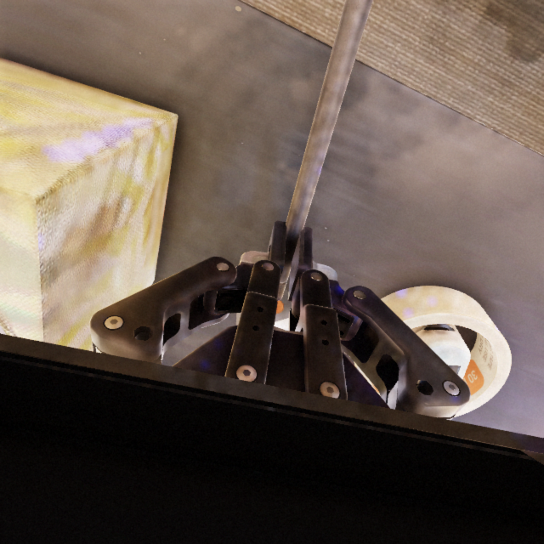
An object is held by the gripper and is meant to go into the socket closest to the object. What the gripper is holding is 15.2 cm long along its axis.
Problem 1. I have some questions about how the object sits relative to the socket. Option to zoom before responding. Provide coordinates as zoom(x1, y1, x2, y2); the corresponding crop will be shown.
zoom(220, 250, 320, 350)
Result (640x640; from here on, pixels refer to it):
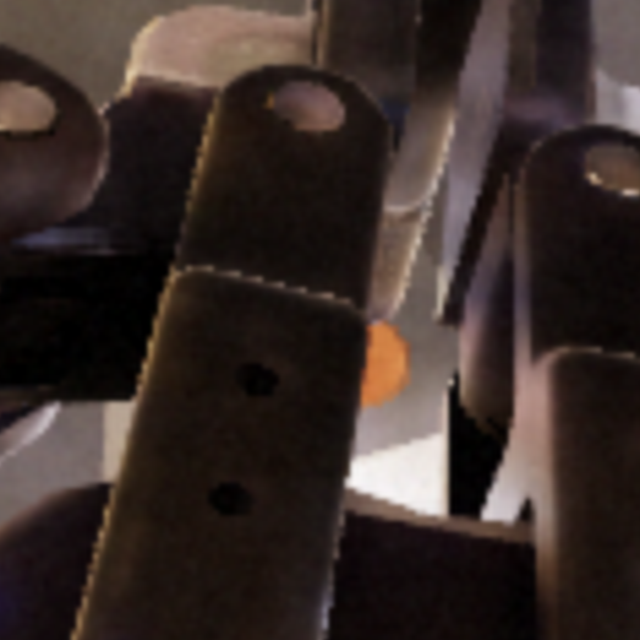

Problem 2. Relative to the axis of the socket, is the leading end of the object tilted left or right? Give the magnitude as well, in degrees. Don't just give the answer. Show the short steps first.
Leading end at (349, 296)
30 mm back along its center line: (421, 46)
If it were straight, that would be at (387, 51)
The difference has a component of 33.4 px right
At about 12.04 px/mm, that's 33.4 / 12.04 = 2.8 mm
Its rear end leans asin(2.8 / 30) = 5° that way, so its leading end points left
So: 5° left

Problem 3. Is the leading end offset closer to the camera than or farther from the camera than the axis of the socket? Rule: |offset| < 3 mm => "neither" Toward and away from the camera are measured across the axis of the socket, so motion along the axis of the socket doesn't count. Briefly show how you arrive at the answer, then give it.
Leading end at (349, 296), socket at (333, 353)
Gap along the axis ≈ 2.7 mm
Pushed straight in, it lands at (346, 316)
Its miss has a component of 38.7 px farther from the camera
Scale that way ≈ 8.03 px/mm
Offset = 38.7 / 8.03 = 4.8 mm
So: Farther

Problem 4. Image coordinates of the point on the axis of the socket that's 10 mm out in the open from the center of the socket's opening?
(345, 277)

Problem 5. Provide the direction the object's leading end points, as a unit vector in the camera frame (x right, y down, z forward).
[-0.20, 0.74, 0.64]
